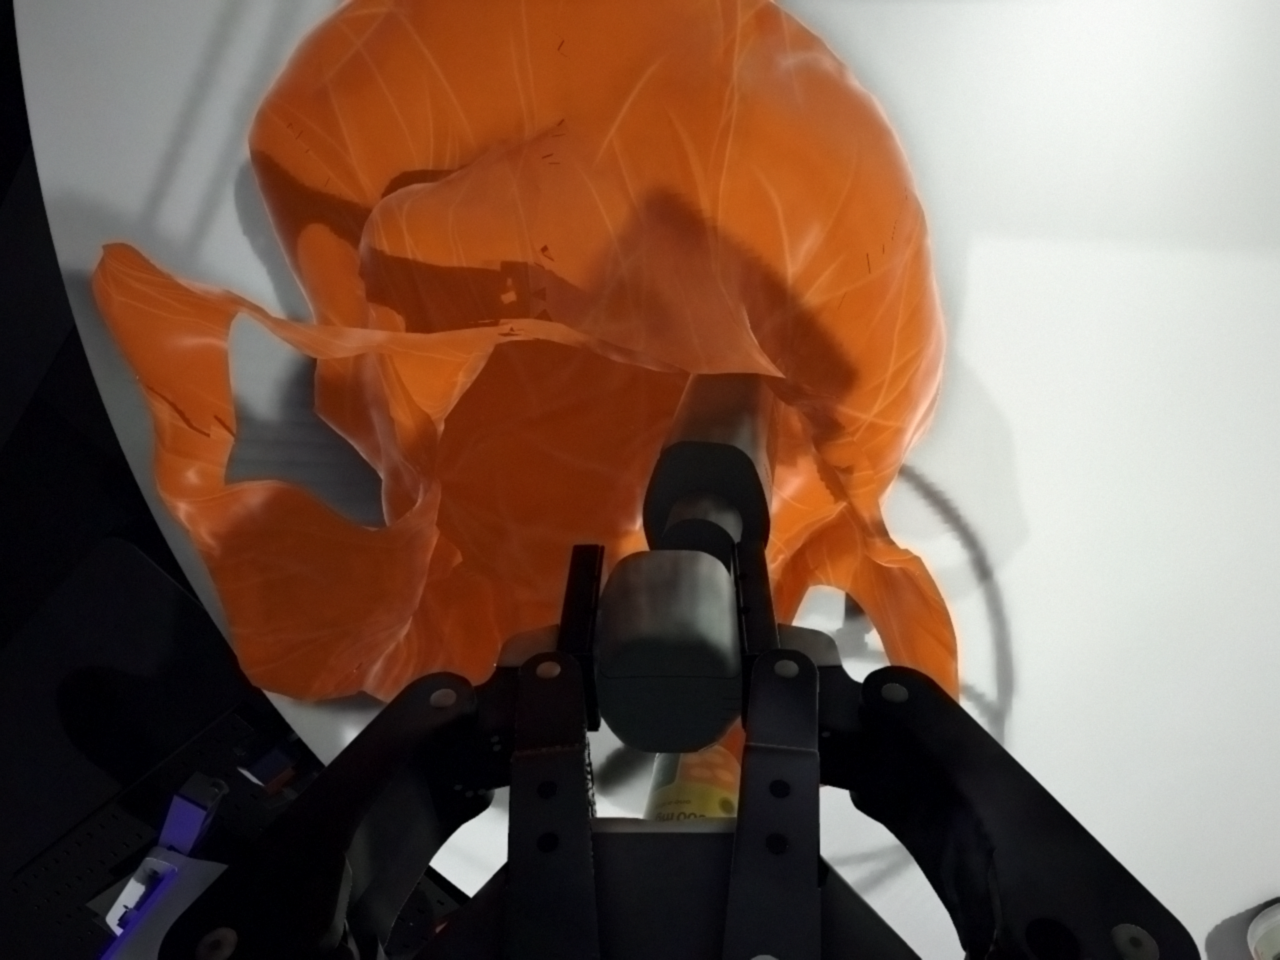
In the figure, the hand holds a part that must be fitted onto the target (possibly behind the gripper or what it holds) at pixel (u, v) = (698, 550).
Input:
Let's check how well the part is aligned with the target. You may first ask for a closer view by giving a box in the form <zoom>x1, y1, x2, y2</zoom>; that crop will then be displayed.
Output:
<zoom>550, 500, 820, 770</zoom>
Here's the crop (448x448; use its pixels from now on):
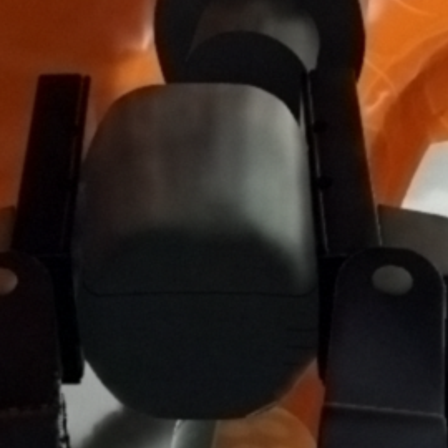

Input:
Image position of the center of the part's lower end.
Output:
(198, 192)

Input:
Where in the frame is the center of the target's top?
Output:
(246, 84)

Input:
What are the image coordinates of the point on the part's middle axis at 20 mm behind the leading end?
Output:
(199, 329)

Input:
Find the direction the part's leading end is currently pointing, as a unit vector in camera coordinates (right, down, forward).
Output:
[0.02, -0.71, 0.70]

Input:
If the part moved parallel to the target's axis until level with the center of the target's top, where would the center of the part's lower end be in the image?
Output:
(220, 110)

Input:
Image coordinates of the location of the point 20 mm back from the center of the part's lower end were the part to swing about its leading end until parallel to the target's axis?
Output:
(170, 300)

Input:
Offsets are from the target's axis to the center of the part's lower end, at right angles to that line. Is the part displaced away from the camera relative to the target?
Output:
Yes

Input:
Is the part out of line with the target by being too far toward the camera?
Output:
No

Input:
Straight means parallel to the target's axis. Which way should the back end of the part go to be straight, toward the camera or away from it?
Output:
Toward the camera, by 12°.

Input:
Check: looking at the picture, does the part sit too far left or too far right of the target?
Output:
Too far left

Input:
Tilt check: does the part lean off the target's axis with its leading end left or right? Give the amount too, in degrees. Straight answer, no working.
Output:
left, 12°

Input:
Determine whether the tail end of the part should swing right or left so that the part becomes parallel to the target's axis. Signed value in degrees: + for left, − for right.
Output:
12
